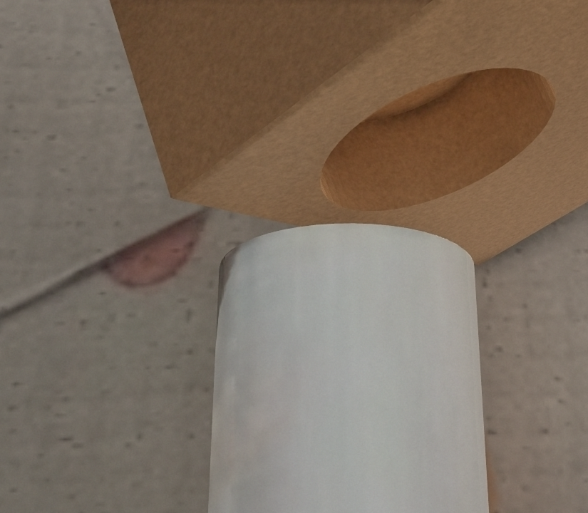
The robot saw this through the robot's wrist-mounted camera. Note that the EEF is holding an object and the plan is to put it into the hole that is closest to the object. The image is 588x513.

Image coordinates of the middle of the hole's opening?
[439, 146]

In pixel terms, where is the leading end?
[348, 272]

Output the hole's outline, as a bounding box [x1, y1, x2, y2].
[320, 68, 555, 211]

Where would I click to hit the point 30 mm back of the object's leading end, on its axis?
[349, 454]

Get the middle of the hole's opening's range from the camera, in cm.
16.4 cm

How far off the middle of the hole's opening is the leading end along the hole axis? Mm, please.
17.5 mm

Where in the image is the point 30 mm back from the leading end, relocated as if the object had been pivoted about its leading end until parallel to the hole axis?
[411, 441]

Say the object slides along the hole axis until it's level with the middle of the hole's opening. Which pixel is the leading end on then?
[314, 182]

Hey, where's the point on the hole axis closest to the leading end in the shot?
[476, 231]

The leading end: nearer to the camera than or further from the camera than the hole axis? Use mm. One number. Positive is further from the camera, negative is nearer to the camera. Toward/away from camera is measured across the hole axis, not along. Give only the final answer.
-5.2

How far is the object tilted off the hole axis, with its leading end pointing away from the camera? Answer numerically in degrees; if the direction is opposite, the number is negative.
3

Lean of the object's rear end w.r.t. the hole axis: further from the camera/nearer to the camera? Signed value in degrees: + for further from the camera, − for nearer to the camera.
-3

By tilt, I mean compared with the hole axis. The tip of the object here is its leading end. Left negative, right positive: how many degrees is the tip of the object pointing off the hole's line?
19°

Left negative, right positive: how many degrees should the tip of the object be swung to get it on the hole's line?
-19°

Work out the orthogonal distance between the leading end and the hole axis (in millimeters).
23.3 mm
